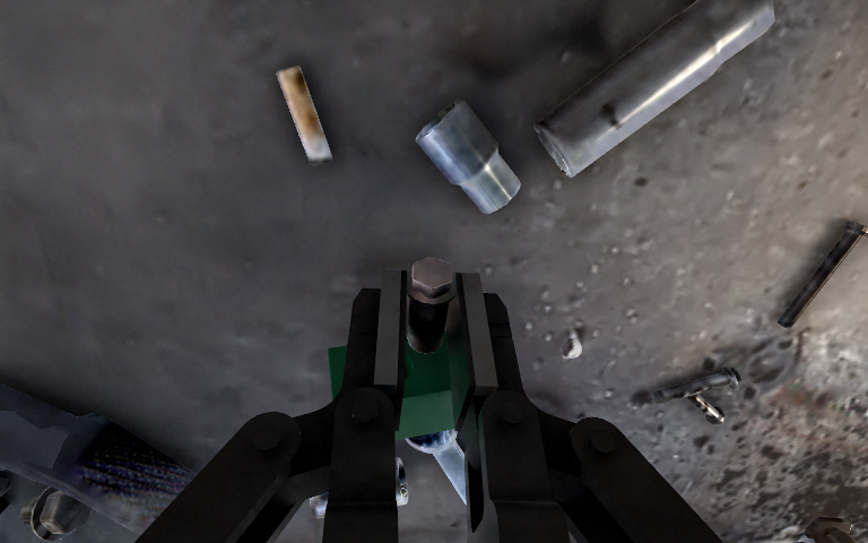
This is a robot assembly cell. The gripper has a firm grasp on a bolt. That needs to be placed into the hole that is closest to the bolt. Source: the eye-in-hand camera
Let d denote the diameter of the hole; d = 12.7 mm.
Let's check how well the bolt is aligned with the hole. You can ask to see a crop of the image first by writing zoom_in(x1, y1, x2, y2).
zoom_in(320, 200, 510, 390)
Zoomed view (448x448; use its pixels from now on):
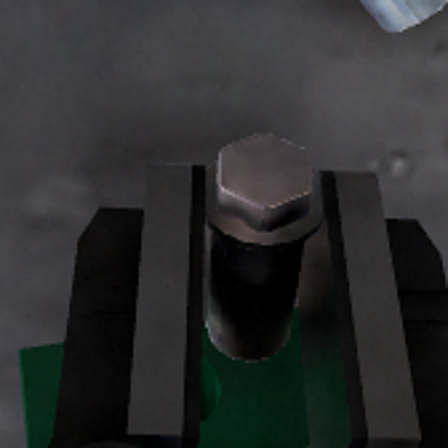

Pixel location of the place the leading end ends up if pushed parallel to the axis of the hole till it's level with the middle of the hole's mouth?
(242, 380)

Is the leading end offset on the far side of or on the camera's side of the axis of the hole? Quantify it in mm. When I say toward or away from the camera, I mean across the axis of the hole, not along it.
2 mm to the far side

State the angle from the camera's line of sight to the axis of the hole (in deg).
29

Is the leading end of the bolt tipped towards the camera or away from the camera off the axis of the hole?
towards

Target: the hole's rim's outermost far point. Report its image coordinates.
(177, 348)

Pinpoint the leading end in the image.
(248, 327)

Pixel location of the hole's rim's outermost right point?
(220, 392)

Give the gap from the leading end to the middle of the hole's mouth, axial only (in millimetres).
14

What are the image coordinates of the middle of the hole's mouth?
(174, 389)

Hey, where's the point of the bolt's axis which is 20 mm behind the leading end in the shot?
(260, 227)

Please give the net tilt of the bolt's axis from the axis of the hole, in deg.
3
